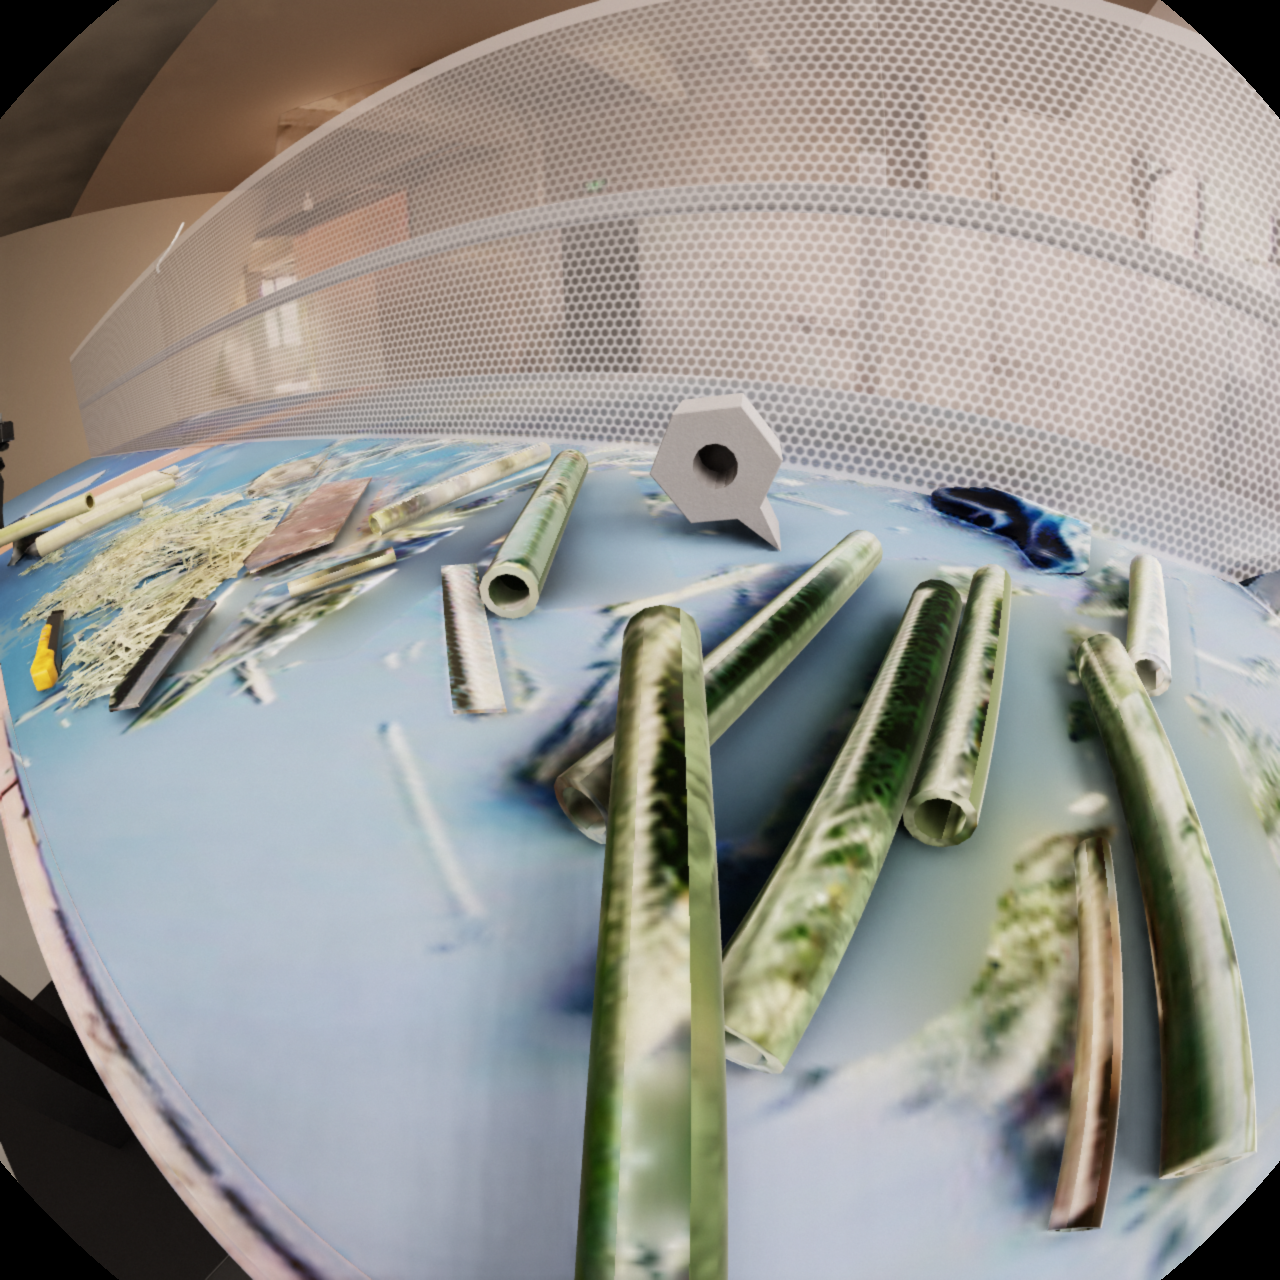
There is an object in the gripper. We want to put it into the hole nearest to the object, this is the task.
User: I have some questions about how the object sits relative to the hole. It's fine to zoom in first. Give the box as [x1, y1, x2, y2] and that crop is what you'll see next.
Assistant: [350, 270, 940, 860]
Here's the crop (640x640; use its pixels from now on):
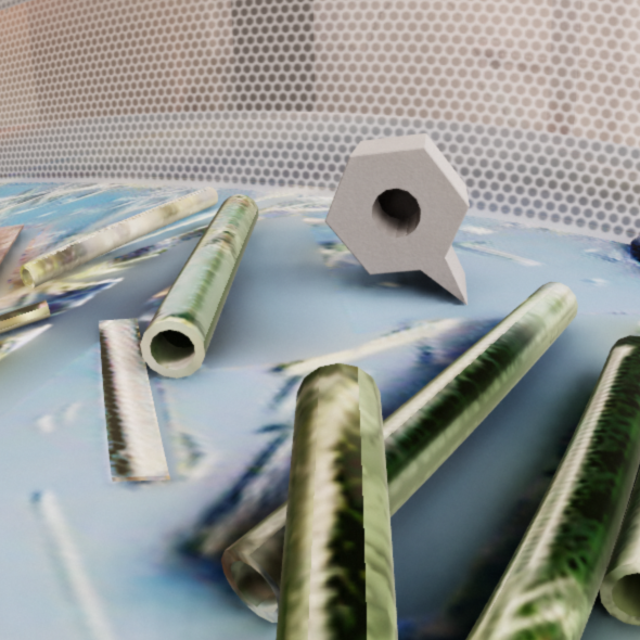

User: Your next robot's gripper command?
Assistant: Swing the object's tail end 10° left and 3° toward the camera, pivoting on its leading end. Shift the object 3 mm right and 6 mm toward the camera. Then push it straight in.

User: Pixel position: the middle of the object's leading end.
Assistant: [338, 399]

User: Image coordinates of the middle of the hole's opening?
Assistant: [396, 213]

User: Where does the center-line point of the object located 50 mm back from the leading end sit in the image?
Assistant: [338, 532]

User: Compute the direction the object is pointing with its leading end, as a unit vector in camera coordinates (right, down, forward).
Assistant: [0.03, -0.62, 0.79]

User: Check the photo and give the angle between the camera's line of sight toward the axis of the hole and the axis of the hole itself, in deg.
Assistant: 16°

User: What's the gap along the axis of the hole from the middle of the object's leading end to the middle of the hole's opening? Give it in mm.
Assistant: 180 mm

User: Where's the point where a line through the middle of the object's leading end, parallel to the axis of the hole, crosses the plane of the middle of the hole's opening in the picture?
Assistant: [387, 221]
